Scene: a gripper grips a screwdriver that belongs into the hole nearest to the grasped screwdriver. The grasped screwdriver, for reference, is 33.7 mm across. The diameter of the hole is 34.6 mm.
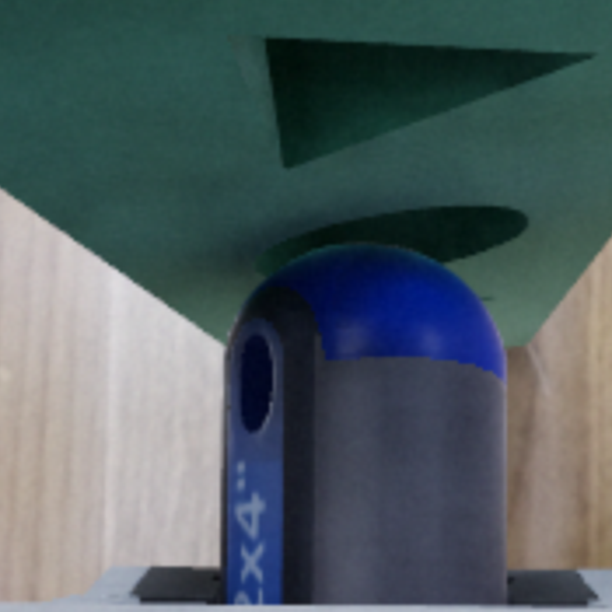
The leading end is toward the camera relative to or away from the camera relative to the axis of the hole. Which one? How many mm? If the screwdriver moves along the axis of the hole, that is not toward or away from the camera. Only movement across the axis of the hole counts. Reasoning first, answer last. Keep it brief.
Leading end at (365, 257), hole at (390, 247)
Gap along the axis ≈ 1.6 mm
Pushed straight in, it lands at (363, 244)
Its miss has a component of 7.4 px toward the camera
Scale that way ≈ 1.79 px/mm
Offset = 7.4 / 1.79 = 4.1 mm
Answer: toward, 4.1 mm
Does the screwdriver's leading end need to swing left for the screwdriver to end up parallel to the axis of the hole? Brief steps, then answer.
Leading end at (365, 257)
30 mm back along its center line: (363, 504)
If it were straight, that would be at (402, 503)
The difference has a component of 36.9 px left
At about 8.33 px/mm, that's 36.9 / 8.33 = 4.4 mm
Its back end leans asin(4.4 / 30) = 8° that way, so its leading end points right
Answer: yes
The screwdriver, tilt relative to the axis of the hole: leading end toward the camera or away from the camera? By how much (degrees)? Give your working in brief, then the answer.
If it were straight, the screwdriver would be seen about 78° from end-on
It's seen about 71° from end-on
Its back end leans 78 - 71 = 7° toward the camera, so its leading end points away from the camera
Answer: away, 7 degrees
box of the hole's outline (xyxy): [252, 205, 529, 281]
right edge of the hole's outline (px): (530, 224)
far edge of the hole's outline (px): (393, 274)
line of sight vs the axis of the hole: 78 degrees
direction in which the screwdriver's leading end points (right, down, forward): [0.01, -1.00, 0.09]
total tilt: 12 degrees
